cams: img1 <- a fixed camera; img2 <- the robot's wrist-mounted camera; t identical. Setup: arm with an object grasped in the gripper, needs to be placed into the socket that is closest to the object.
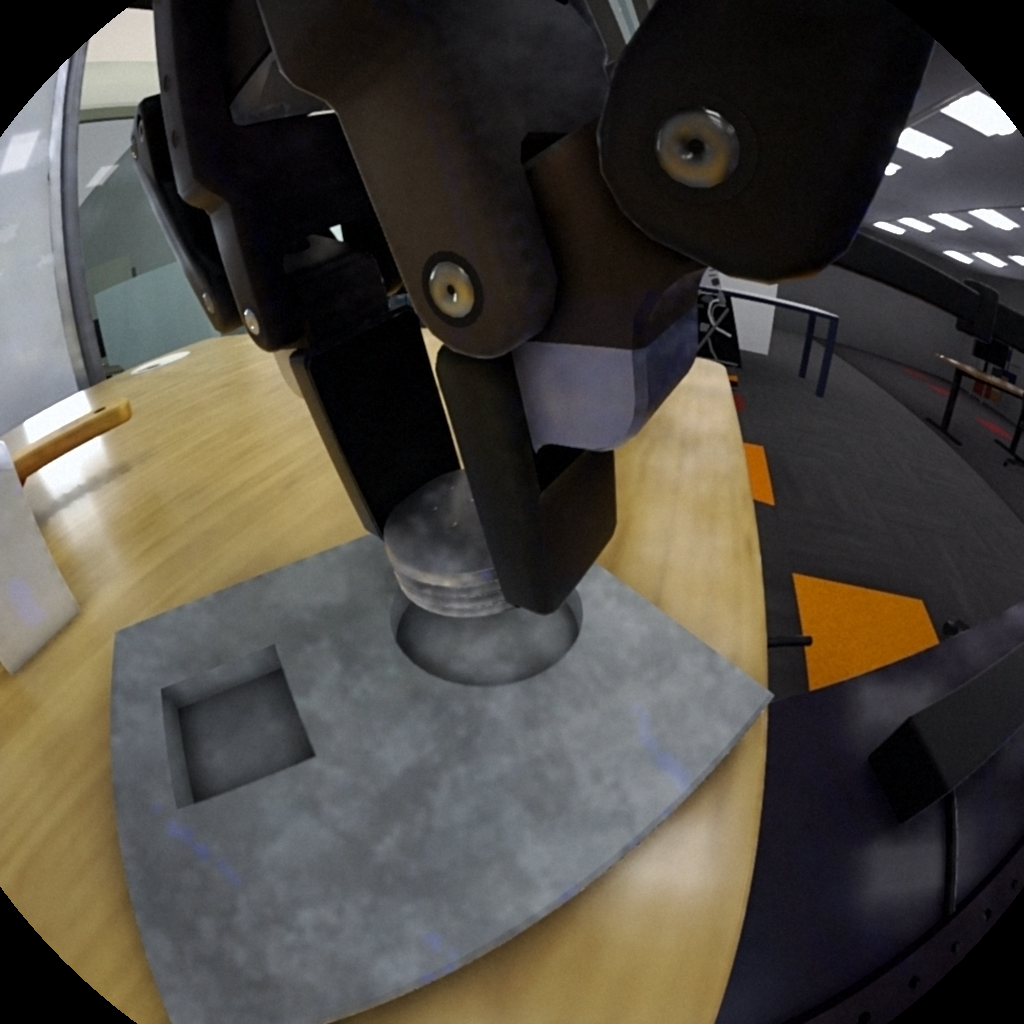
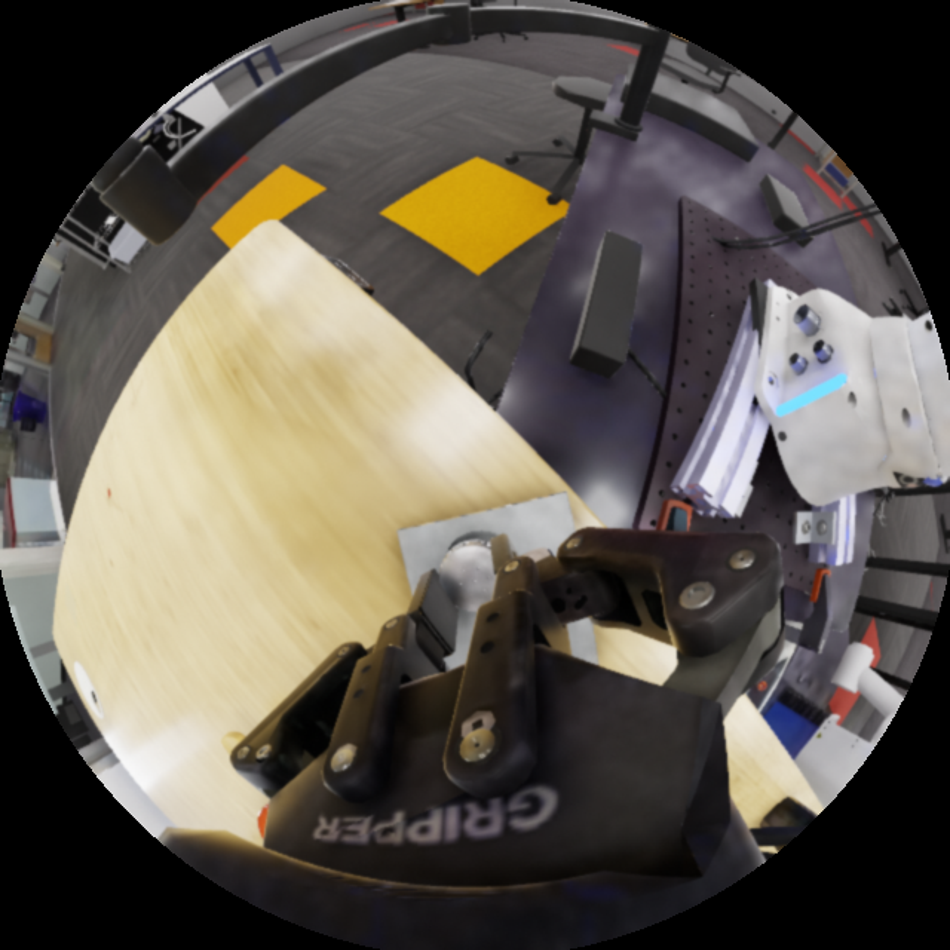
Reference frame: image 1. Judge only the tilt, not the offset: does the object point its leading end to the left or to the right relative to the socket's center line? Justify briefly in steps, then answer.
Leading end at [481, 550]
10 mm back along its center line: [471, 503]
If it were straight, that would be at [479, 501]
The difference has a component of 8.5 px to the left
At about 6.25 px/mm, that's 8.5 / 6.25 = 1.4 mm
Its rear end leans asin(1.4 / 10) = 8° that way, so its leading end points to the right
So: right
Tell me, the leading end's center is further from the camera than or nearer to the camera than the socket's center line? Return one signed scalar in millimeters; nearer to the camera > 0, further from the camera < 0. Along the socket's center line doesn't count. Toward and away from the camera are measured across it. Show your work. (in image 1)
Leading end at [481, 550], socket at [486, 606]
Gap along the axis ≈ 11.8 mm
Pushed straight in, it lands at [483, 599]
Its miss has a component of 7.1 px further from the camera
Scale that way ≈ 3.74 px/mm
Offset = 7.1 / 3.74 = 1.9 mm
So: -1.9
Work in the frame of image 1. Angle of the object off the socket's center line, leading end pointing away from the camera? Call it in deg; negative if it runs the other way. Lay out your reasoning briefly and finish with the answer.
Leading end at [481, 550]
10 mm back along its center line: [471, 503]
If it were straight, that would be at [479, 501]
The difference has a component of 0.8 px nearer to the camera
At about 3.31 px/mm, that's 0.8 / 3.31 = 0.2 mm
Its rear end leans asin(0.2 / 10) = 1° that way, so its leading end points further from the camera
So: 1
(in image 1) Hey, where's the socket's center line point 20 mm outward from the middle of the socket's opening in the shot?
[482, 517]
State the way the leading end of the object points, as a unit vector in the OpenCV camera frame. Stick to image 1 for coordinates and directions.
[0.13, 0.81, 0.57]
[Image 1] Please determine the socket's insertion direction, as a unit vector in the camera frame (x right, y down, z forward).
[-0.01, 0.84, 0.55]
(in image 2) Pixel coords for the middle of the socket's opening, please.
[480, 568]
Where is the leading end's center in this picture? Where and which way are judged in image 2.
[475, 572]
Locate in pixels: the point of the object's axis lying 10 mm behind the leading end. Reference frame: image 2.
[474, 580]
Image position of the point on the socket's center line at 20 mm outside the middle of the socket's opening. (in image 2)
[479, 577]
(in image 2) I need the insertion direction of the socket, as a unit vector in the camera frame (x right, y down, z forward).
[0.03, 0.09, 1.00]
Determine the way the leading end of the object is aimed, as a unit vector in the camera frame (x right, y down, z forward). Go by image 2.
[0.05, -0.05, 1.00]
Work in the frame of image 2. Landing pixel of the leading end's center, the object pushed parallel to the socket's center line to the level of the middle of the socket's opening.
[476, 567]
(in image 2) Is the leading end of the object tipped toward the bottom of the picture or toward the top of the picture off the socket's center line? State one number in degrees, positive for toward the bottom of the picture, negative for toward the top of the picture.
-8
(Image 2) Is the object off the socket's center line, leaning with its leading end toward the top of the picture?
yes
